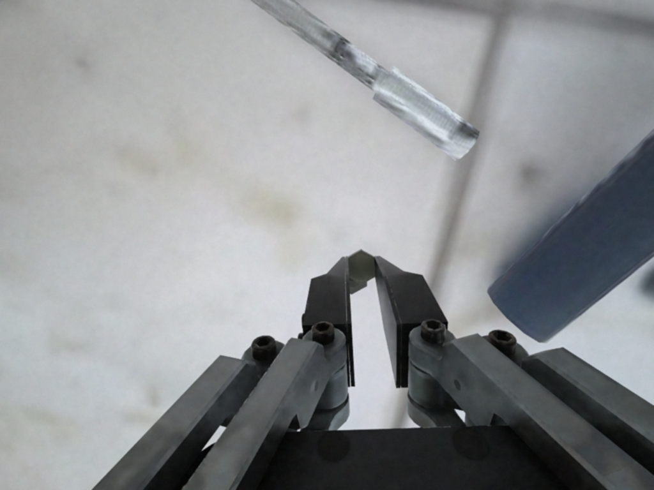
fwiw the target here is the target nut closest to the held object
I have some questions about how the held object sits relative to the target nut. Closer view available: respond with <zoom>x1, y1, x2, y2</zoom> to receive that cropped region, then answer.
<zoom>300, 210, 430, 340</zoom>
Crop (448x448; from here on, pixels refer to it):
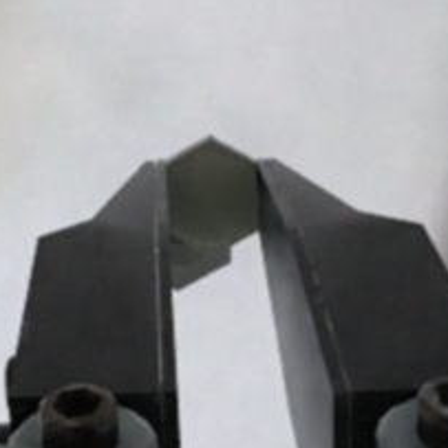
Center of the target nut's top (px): (178, 237)
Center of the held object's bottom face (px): (209, 191)
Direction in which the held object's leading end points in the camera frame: [0.05, -0.15, 0.99]
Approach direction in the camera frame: [0.02, -0.27, 0.96]
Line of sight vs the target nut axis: 22°
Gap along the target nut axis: 3.0 mm
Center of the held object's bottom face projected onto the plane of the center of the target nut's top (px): (207, 184)
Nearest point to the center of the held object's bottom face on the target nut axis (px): (180, 246)
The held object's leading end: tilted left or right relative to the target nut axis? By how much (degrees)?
0°
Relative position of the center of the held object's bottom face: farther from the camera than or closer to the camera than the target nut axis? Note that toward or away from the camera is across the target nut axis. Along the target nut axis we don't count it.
Closer
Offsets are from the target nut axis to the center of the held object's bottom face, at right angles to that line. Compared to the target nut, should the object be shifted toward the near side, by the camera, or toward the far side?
Toward the far side, 6.6 mm.
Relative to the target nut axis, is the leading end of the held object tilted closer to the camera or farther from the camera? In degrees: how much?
7° farther
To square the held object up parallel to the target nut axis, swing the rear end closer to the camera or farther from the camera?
Farther
